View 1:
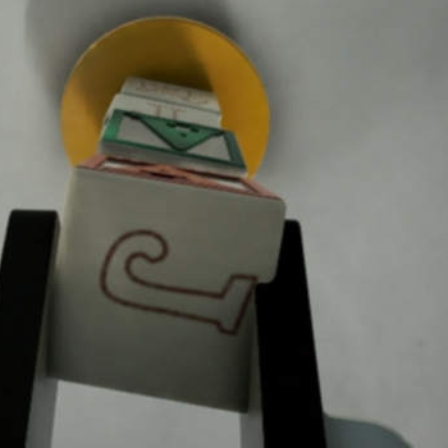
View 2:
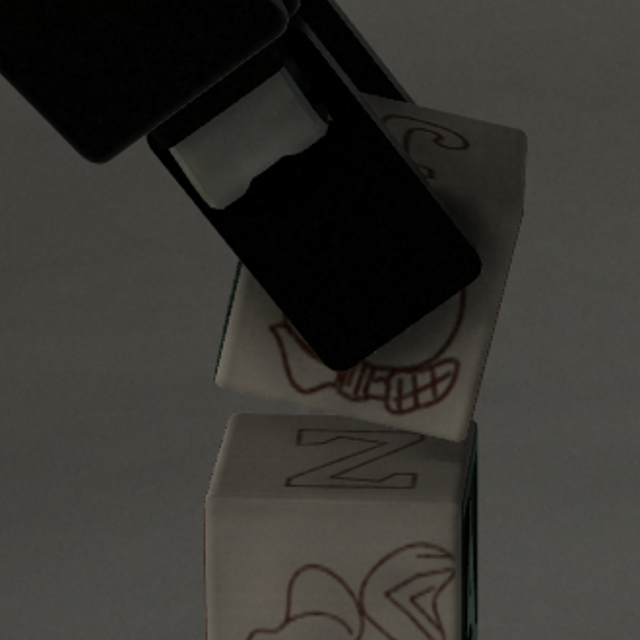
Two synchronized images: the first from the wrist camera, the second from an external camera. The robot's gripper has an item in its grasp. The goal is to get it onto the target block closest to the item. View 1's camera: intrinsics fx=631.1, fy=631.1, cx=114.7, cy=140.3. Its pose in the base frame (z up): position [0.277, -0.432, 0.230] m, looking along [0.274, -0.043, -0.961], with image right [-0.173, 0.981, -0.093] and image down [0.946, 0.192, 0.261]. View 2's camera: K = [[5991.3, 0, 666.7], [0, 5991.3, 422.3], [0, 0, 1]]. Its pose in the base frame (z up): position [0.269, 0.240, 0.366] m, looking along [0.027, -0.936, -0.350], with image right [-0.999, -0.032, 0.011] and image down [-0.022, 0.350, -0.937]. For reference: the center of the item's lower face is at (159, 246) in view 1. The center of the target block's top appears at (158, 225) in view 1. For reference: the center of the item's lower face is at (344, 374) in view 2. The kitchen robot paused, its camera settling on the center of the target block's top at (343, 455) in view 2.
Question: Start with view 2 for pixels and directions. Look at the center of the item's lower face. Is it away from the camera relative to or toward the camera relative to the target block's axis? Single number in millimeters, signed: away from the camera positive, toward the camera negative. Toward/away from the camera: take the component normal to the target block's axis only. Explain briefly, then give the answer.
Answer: View 2: leading end at (344, 374), target block at (343, 455)
View 1: leading end at (159, 246), target block at (158, 225)
Let g be the gap along the axis, d the offset away from view 2's camera, and s the offset to the right in view 2
s ≈ 0.3 mm
In view 2 it looks 9.6 mm out along the axis: 0.93 g + 0.36 d = 9.6
In view 1 it looks 0.5 mm across the axis (right is positive): -1.0 d + 0.04 s = 0.5
Solving: g = 10.5 mm, d = -0.5 mm
So: -0.5

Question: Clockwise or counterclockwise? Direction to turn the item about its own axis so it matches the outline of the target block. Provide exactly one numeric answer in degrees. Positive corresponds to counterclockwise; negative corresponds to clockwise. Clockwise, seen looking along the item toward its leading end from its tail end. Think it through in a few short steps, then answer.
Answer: Across its leading end, its midline runs from (219, 345) to (469, 402)
Matched to the target block, that would run from (219, 344) to (468, 404)
So it's rolled about 2° counterclockwise
So: -2
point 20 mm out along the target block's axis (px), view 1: (155, 271)
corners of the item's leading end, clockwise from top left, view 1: (91, 152), (254, 178), (227, 340), (66, 312)
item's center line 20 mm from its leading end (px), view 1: (160, 273)
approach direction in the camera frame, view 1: [0.09, -0.26, 0.96]
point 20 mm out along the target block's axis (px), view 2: (341, 297)
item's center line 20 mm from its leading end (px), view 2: (382, 218)
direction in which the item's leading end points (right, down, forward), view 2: [-0.24, 0.91, 0.33]
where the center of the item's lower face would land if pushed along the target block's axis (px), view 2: (345, 457)
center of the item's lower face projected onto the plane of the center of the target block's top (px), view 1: (161, 224)

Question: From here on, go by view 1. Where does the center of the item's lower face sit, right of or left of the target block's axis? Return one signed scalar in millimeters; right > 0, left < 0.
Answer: 0.5

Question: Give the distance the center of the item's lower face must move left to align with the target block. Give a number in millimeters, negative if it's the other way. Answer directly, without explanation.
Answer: 0.5
